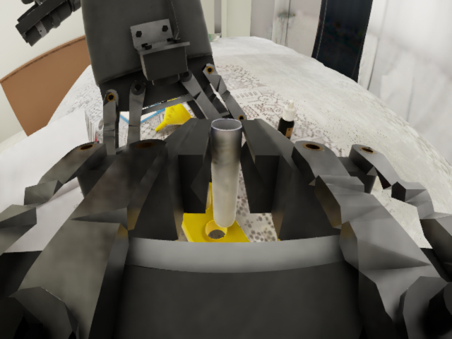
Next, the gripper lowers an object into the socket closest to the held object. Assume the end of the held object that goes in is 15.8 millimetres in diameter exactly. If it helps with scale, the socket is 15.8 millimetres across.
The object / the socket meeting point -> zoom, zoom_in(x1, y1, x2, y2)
zoom_in(180, 150, 300, 270)
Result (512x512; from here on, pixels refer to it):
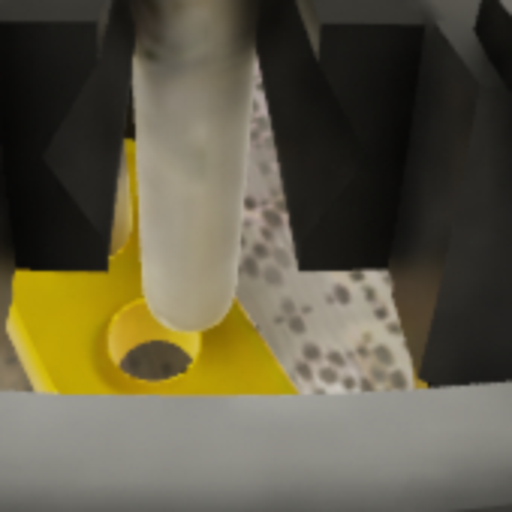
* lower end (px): [188, 308]
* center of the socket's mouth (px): [153, 339]
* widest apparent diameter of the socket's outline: 90 px
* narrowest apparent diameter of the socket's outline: 80 px
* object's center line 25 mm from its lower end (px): [191, 204]
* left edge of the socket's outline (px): [108, 340]
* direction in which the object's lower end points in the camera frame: [-0.02, 0.82, 0.58]
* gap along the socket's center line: 5 mm
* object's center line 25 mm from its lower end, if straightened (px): [189, 232]
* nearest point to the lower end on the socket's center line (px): [152, 327]
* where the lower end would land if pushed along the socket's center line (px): [188, 320]
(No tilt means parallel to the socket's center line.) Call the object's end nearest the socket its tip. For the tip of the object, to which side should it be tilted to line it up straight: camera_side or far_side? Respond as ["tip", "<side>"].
["tip", "far_side"]
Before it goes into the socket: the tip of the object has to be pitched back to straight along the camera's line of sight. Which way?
Away from the lens
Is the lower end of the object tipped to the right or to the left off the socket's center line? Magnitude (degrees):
1° left
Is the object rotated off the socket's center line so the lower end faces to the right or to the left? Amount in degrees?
1° left
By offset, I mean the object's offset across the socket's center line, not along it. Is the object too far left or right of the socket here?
right
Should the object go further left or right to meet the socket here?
left
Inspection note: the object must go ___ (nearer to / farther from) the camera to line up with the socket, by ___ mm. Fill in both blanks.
Nearer to, 4 mm
